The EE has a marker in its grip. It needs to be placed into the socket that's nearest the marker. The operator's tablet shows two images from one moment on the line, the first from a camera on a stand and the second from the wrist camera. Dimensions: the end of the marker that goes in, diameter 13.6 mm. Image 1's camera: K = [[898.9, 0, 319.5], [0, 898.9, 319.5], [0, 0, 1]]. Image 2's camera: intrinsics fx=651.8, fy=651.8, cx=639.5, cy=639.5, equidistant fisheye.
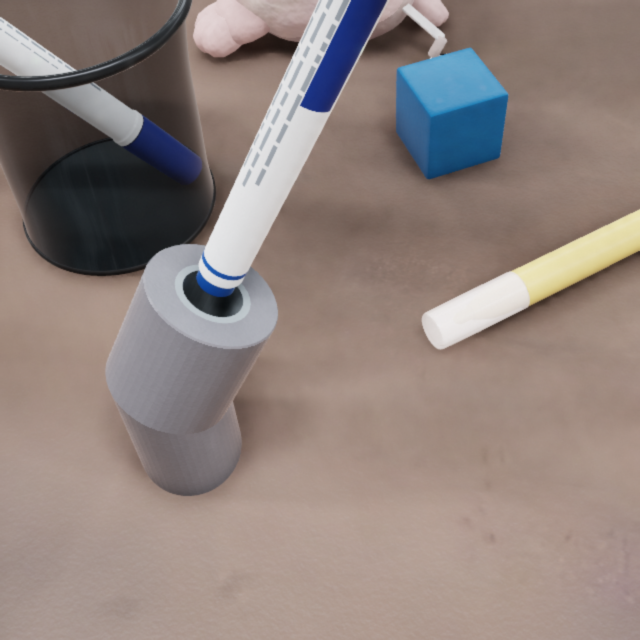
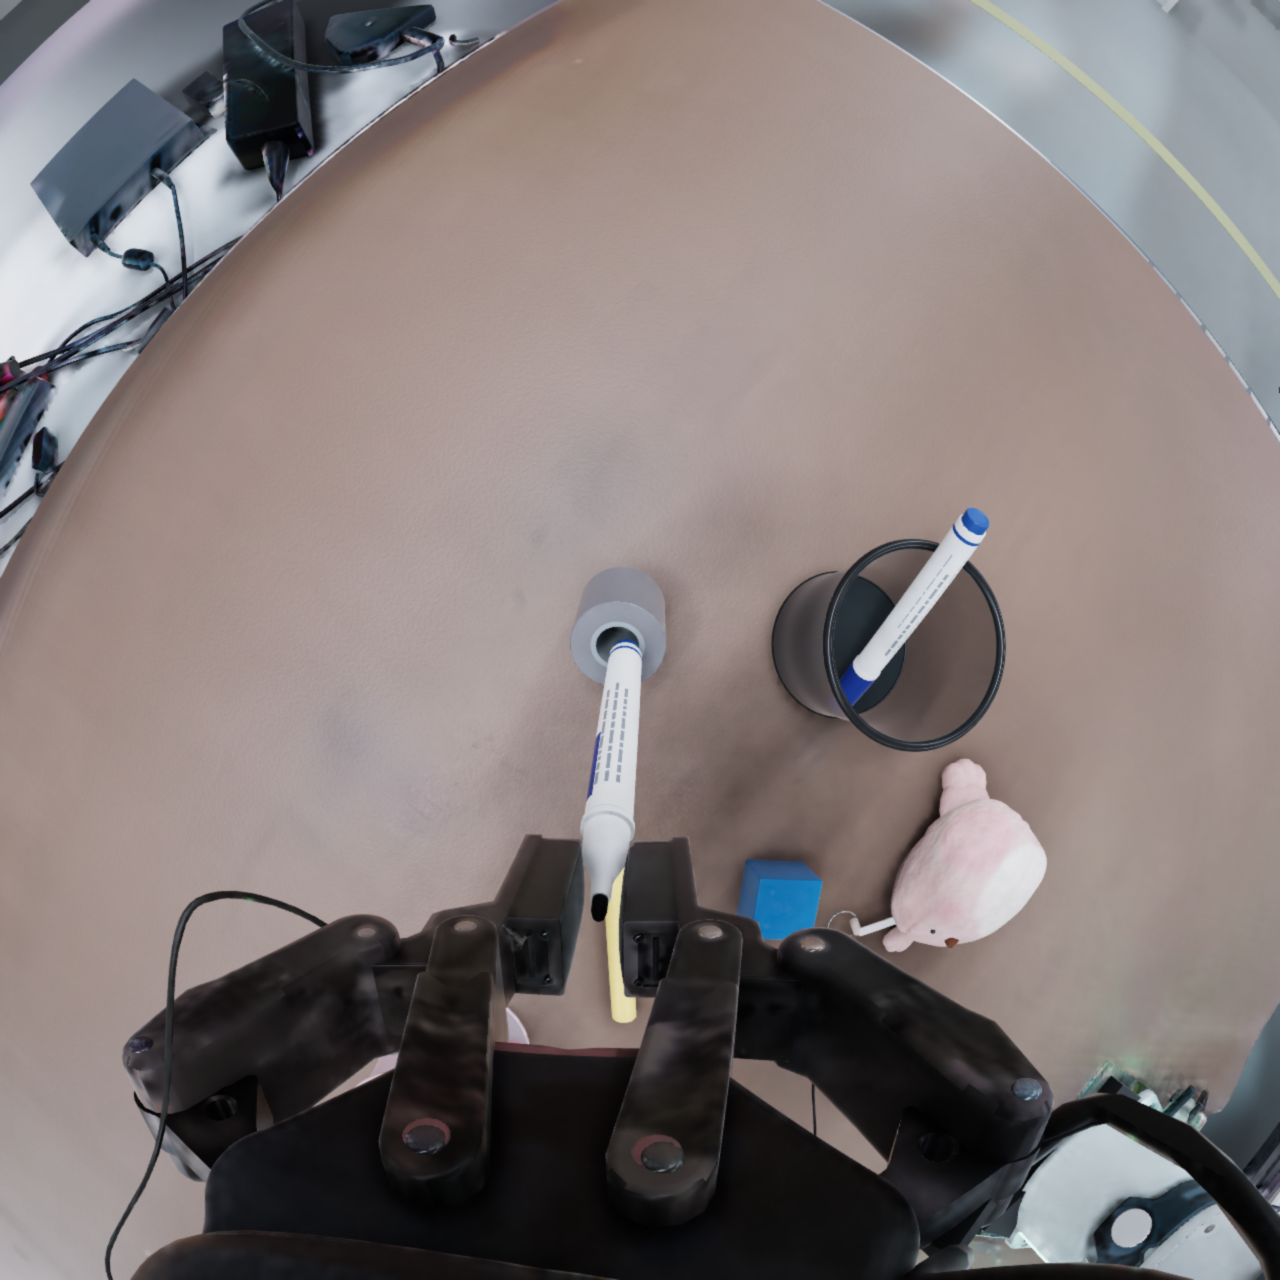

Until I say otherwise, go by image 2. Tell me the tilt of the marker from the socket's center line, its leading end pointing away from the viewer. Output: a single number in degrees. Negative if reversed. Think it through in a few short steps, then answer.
If it were straight, the marker would be seen about 28° from end-on
It's seen about 28° from end-on
Its tail end leans 28 - 28 = 0°
=> 0
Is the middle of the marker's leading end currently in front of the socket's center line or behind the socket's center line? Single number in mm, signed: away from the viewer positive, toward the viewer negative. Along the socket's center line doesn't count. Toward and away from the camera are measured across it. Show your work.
Image 2: leading end at (626, 650), socket at (617, 646)
Image 1: leading end at (214, 283), socket at (213, 293)
Let g be the gap along the axis, d the offset away from image 2's camera, and s the offset to the right in image 2
s ≈ 3.8 mm
In image 2 it looks 1.5 mm out along the axis: 0.46 g + 0.89 d - 0.01 s = 1.5
In image 1 it looks 2.8 mm out along the axis: 0.76 g + 0.38 d + 0.53 s = 2.8
Solving: g = 0.2 mm, d = 1.6 mm
=> +1.6
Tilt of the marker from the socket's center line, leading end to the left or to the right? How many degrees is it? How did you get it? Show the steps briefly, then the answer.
Leading end at (626, 650)
50 mm back along its center line: (619, 716)
If it were straight, that would be at (620, 717)
The difference has a component of 1.0 px to the left
At about 2.86 px/mm, that's 1.0 / 2.86 = 0.3 mm
Its tail end leans asin(0.3 / 50) = 0° that way
=> 0°
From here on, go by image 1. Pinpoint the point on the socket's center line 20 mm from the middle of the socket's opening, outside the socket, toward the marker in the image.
(238, 242)
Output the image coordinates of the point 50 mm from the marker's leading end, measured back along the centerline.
(281, 147)
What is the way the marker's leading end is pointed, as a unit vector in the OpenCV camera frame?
[-0.41, 0.65, 0.64]
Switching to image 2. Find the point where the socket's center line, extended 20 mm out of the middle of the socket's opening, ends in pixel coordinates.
(614, 669)
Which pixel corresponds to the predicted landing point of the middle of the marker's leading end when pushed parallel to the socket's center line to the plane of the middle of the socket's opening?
(626, 650)
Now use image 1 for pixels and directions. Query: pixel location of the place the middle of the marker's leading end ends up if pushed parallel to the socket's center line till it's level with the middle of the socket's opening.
(214, 283)
